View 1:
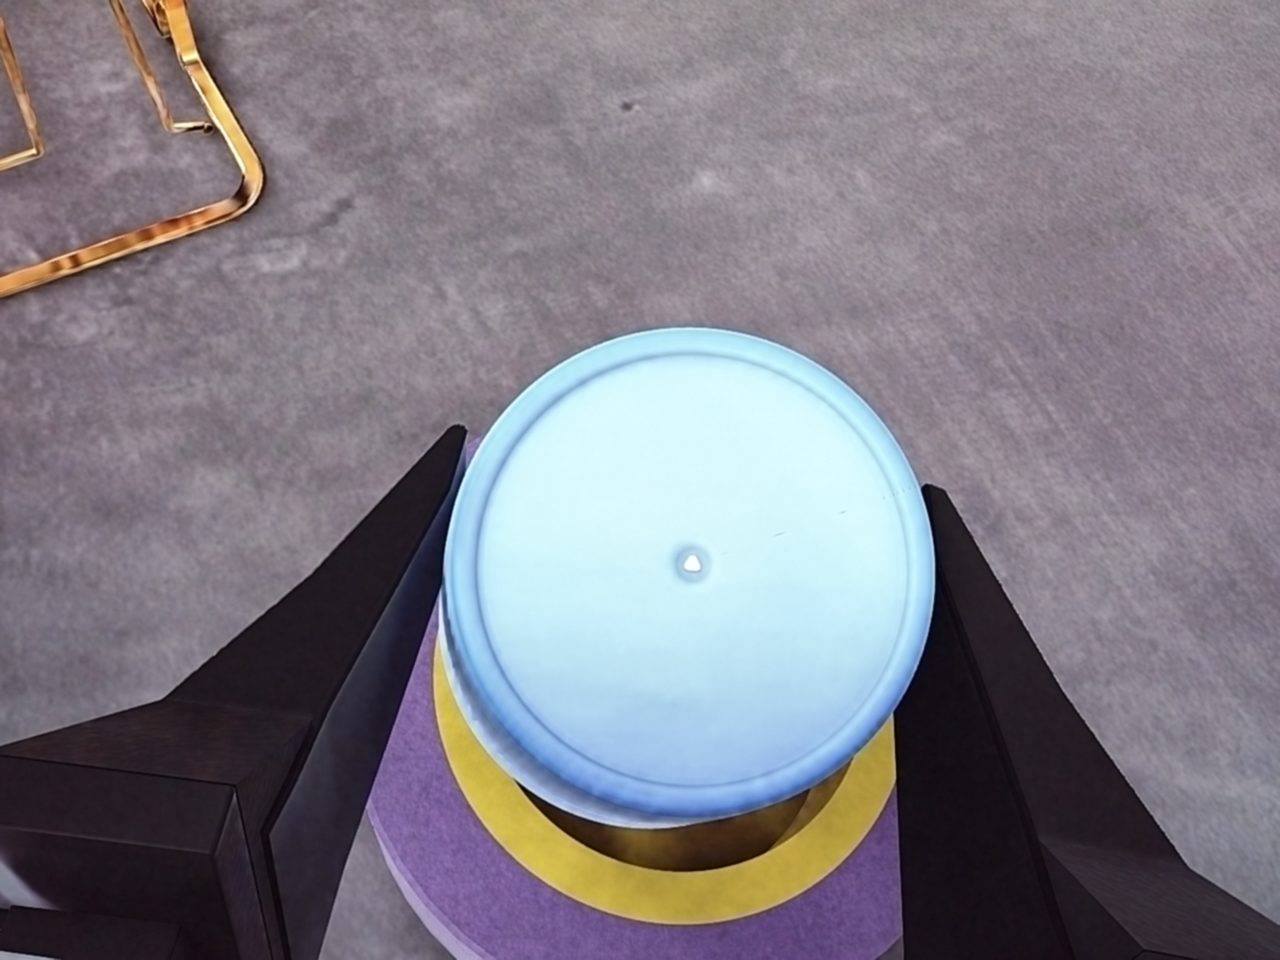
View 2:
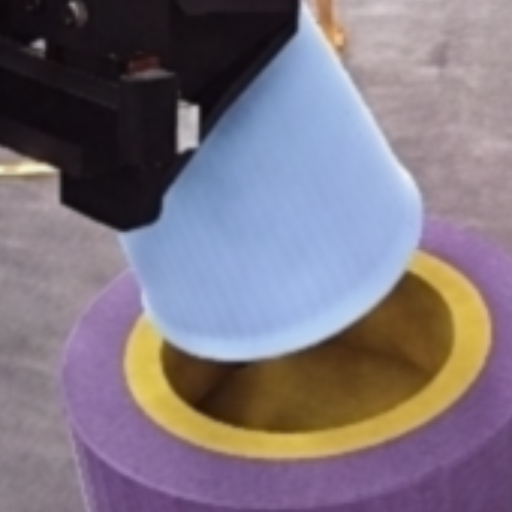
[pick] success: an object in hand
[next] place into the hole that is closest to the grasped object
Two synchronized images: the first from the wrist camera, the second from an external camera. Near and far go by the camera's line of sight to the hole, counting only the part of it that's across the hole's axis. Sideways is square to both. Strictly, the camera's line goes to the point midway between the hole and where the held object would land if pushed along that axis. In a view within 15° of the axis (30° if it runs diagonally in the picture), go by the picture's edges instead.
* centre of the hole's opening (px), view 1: [677, 669]
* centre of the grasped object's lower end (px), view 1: [650, 611]
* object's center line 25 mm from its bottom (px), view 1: [656, 604]
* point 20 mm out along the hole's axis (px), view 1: [693, 642]
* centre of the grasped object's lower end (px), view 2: [281, 247]
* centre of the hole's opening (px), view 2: [308, 337]
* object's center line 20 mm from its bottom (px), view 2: [256, 198]
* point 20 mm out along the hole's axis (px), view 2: [301, 279]
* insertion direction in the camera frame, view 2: [0.06, 0.84, 0.54]
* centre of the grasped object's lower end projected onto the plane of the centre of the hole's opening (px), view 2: [290, 319]
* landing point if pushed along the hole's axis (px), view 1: [634, 648]
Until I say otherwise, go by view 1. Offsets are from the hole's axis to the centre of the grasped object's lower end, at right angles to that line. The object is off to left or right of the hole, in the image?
Left
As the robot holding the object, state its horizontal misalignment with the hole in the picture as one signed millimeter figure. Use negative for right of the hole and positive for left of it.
+10.5 mm
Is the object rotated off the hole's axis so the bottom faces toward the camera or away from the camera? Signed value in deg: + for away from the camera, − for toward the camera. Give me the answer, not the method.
17
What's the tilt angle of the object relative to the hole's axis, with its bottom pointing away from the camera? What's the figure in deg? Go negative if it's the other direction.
17
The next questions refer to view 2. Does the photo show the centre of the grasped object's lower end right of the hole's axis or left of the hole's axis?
left
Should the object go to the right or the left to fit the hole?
It should go to the right.
